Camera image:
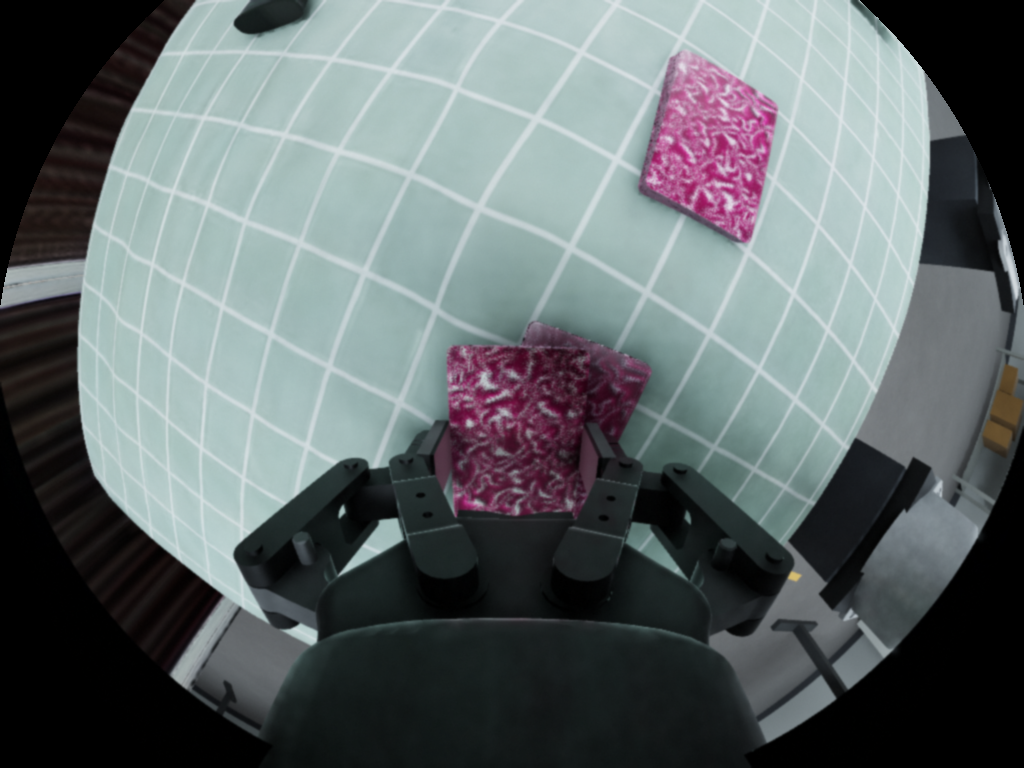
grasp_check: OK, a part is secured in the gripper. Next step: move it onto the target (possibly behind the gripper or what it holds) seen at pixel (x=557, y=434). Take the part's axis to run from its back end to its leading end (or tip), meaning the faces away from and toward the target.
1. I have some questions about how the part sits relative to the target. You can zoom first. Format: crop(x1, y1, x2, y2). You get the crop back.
crop(340, 240, 730, 630)
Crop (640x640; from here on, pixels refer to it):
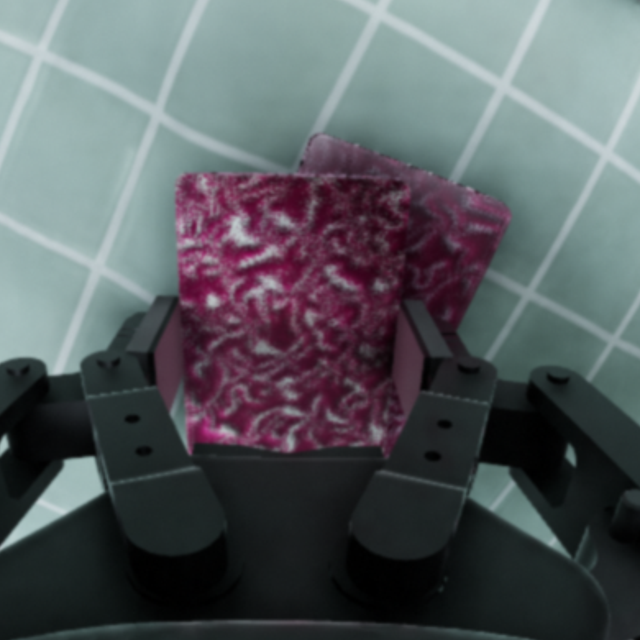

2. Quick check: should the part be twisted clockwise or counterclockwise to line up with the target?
clockwise

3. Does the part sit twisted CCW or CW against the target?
It sits twisted 19° CCW.
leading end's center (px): x=288, y=335
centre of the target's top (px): x=357, y=319
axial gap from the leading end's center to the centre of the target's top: 3.2 mm
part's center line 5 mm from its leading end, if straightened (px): x=288, y=343
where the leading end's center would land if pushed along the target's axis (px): x=287, y=330
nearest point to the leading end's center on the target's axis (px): x=358, y=323
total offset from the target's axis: 19.4 mm
